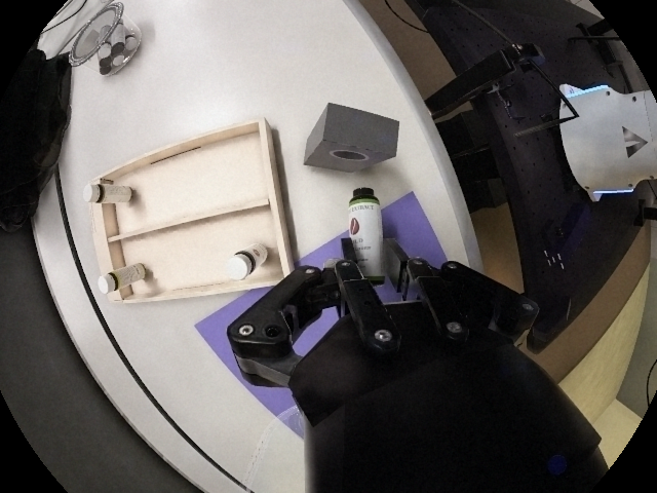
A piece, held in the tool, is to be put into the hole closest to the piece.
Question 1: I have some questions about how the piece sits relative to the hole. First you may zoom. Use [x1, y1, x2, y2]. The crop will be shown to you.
[250, 140, 440, 330]
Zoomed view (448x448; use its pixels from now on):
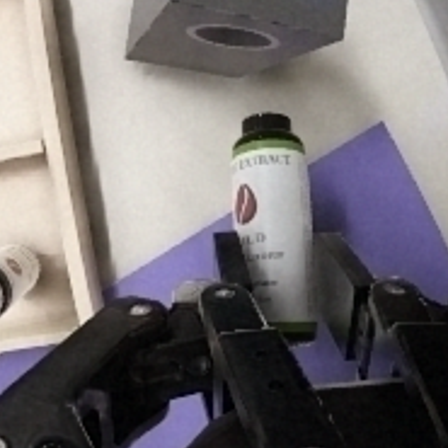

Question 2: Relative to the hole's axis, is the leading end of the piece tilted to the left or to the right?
left

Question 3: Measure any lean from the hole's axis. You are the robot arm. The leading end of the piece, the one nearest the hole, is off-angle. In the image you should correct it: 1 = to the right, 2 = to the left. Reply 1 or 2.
1

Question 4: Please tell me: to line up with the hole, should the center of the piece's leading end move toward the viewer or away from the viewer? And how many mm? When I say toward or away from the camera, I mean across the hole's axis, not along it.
Hard to tell from this view: probably between 7.0 mm away and 22.0 mm away. A closer look or another angle would help.

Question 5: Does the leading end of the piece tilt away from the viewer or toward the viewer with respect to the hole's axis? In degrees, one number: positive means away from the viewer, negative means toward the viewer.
19

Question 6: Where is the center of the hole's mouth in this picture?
[232, 37]

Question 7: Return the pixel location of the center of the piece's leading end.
[266, 123]

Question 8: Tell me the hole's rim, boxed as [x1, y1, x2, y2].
[194, 26, 270, 47]

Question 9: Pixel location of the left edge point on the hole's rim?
[194, 33]

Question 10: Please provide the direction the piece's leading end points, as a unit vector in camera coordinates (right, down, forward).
[-0.02, -0.98, 0.21]

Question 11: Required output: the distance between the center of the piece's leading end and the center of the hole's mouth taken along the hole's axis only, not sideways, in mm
28.9 mm

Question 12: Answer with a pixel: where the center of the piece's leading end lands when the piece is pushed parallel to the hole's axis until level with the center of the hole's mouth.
[277, 36]

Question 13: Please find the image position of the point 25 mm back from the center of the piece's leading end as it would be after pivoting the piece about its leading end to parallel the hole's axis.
[255, 200]

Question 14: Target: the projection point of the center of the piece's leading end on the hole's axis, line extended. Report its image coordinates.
[221, 119]

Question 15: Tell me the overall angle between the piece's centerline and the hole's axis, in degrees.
22 degrees
